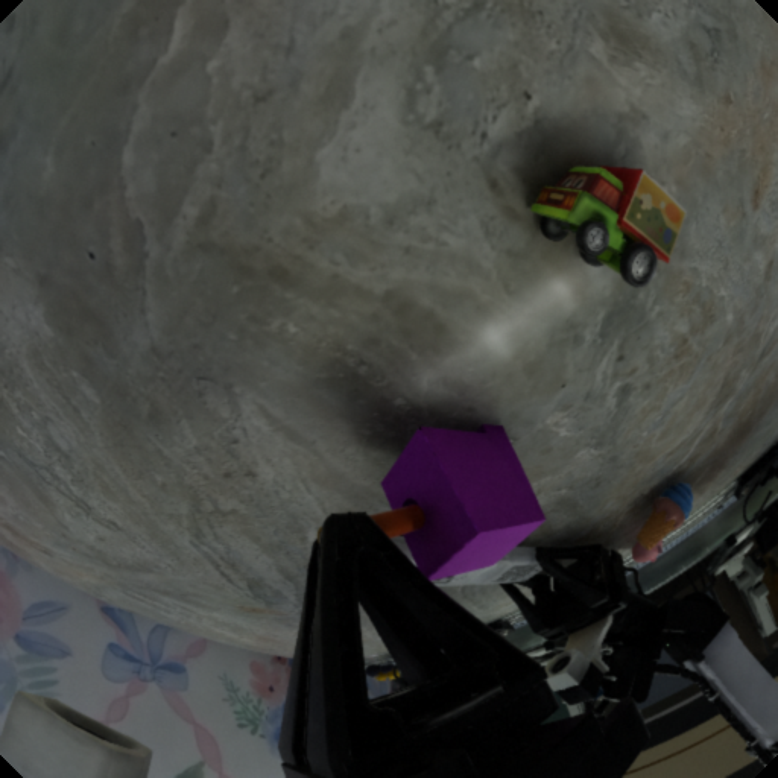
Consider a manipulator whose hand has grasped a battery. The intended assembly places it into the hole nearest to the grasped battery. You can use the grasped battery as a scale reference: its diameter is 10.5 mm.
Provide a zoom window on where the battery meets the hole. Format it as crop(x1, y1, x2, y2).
crop(360, 460, 520, 620)
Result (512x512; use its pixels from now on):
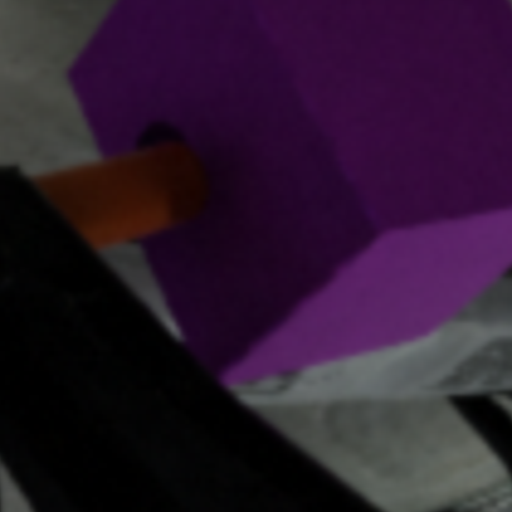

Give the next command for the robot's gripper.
Tilt the battery's back end 9° toward the top of the picture and 4° away from the viewer, pivoting on its leading end. Move the battery 1.5 mm toward the top of the picture and 7.0 mm away from the viewer. Then slide it straight in.

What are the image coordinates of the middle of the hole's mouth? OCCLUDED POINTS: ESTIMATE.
[161, 169]

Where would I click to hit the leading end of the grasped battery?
[183, 179]

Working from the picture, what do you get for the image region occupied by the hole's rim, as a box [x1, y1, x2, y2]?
[132, 121, 192, 217]

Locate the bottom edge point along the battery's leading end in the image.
[191, 219]

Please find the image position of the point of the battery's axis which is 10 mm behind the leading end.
[123, 197]

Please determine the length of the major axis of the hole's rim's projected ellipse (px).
97 px

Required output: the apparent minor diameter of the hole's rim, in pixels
60 px

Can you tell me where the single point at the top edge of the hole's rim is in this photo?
[158, 121]

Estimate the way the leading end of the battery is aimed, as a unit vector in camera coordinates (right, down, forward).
[0.77, 0.01, 0.64]

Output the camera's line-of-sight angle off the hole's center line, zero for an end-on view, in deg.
53°

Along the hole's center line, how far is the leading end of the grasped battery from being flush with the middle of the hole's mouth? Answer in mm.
2.0 mm

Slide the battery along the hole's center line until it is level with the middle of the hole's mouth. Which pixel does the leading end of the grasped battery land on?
[196, 179]

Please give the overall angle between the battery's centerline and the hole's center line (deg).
10°
